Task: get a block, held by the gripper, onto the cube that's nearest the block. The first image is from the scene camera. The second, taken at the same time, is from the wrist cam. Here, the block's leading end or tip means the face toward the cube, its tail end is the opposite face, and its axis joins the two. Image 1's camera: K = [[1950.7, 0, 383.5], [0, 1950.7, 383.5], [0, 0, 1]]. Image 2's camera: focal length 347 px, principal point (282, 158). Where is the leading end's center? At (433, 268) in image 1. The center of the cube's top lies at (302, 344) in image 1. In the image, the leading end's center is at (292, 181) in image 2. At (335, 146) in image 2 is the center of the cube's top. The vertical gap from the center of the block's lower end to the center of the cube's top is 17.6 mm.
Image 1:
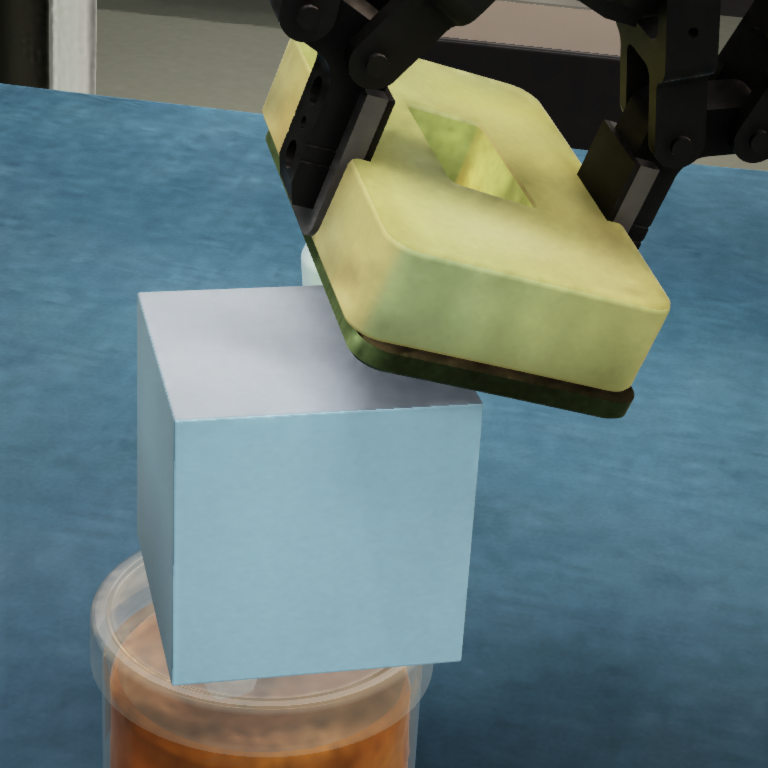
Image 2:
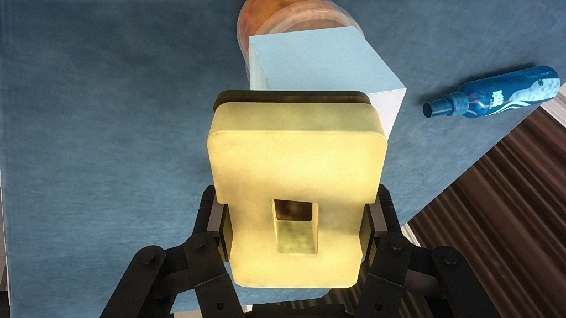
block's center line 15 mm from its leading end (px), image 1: (457, 214)
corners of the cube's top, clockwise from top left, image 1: (135, 291), (411, 280), (486, 403), (173, 420)
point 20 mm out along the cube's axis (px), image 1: (305, 266)
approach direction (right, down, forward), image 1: [-0.06, 0.90, 0.44]
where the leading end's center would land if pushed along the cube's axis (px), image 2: (283, 157)
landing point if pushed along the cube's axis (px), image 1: (428, 336)
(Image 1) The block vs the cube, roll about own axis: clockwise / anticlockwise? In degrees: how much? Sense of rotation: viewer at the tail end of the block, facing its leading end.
2° anticlockwise
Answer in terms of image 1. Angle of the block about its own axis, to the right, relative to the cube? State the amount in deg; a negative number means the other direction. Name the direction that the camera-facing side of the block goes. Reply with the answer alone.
2
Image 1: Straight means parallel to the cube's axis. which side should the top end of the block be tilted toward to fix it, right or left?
left
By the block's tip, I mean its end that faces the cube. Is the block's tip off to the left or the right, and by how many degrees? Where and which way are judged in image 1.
The left, 18°
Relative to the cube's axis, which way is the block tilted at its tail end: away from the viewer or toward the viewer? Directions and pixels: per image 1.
toward
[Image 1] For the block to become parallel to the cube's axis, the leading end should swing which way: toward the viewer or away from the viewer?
toward
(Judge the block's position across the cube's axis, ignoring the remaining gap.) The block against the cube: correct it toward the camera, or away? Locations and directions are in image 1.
toward the camera
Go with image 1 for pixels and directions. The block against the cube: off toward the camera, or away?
away
